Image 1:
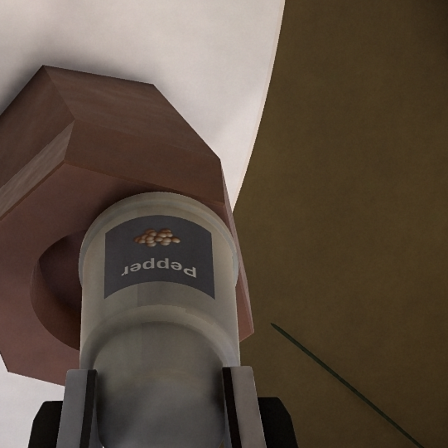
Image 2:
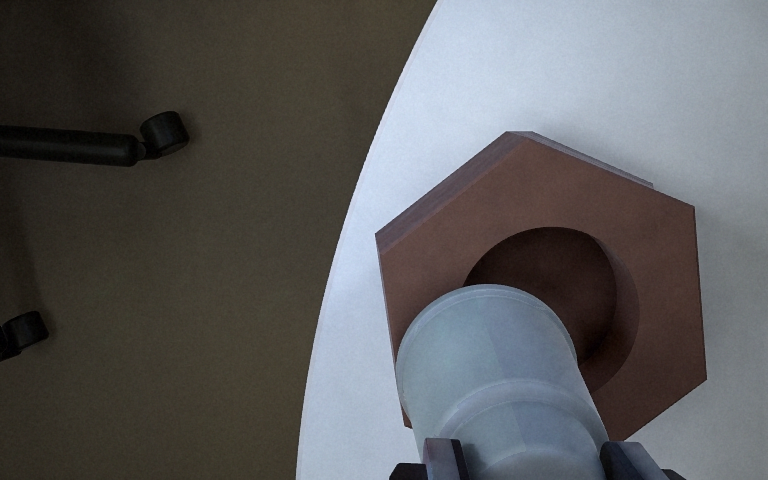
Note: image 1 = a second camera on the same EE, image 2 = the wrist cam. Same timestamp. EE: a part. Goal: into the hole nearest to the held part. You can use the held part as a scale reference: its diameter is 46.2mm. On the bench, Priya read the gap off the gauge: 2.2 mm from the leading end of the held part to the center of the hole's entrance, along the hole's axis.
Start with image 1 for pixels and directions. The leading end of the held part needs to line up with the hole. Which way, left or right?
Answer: Left
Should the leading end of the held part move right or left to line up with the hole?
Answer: Left
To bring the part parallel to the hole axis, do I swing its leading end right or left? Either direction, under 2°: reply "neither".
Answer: neither
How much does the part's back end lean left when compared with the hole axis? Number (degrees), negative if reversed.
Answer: -1
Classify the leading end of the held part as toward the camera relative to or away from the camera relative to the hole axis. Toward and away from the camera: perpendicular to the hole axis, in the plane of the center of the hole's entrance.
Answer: Toward
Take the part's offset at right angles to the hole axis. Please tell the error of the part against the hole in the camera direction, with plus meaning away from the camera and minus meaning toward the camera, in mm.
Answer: -15 mm
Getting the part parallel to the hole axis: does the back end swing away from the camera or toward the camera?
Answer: Away
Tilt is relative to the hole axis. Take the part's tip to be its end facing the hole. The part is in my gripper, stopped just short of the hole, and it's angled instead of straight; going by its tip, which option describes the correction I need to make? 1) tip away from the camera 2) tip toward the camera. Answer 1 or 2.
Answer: 2
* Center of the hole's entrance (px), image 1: (107, 295)
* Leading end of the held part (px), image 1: (157, 262)
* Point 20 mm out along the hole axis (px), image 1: (102, 337)
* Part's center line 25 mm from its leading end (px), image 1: (158, 309)
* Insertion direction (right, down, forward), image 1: [0.08, -0.50, 0.86]
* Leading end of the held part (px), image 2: (484, 368)
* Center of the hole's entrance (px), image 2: (547, 318)
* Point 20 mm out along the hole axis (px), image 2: (568, 341)
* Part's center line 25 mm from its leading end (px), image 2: (499, 410)
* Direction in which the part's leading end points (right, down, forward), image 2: [-0.02, -0.24, 0.97]
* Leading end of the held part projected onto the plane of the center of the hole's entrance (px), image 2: (483, 365)
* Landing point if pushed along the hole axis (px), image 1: (158, 258)
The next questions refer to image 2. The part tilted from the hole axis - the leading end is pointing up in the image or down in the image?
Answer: Up
